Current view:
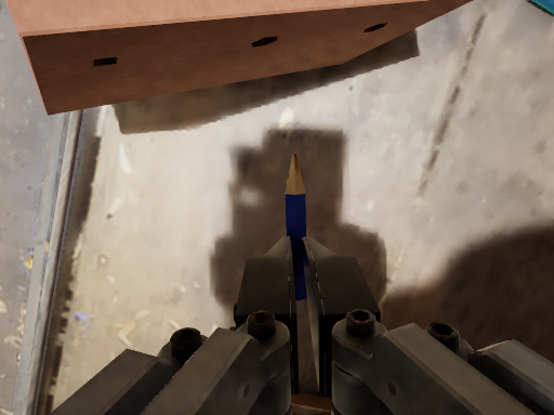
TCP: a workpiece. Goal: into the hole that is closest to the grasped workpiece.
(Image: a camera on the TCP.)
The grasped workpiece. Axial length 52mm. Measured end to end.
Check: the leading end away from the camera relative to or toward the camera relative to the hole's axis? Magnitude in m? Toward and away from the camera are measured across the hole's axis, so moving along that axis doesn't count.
Away, 0.0097 m
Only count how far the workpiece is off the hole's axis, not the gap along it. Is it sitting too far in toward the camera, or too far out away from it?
Too far out away from it
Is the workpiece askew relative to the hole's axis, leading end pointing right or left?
Right
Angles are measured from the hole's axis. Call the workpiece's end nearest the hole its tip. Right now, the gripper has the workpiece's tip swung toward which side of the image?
Right
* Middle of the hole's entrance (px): [264, 41]
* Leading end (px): [294, 153]
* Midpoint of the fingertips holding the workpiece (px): [295, 242]
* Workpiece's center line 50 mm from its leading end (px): [297, 290]
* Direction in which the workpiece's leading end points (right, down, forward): [-0.03, -0.98, -0.21]
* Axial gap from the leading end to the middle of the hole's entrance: 0.0345 m
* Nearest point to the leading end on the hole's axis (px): [293, 155]
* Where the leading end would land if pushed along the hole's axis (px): [268, 48]
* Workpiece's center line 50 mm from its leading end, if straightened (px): [328, 288]
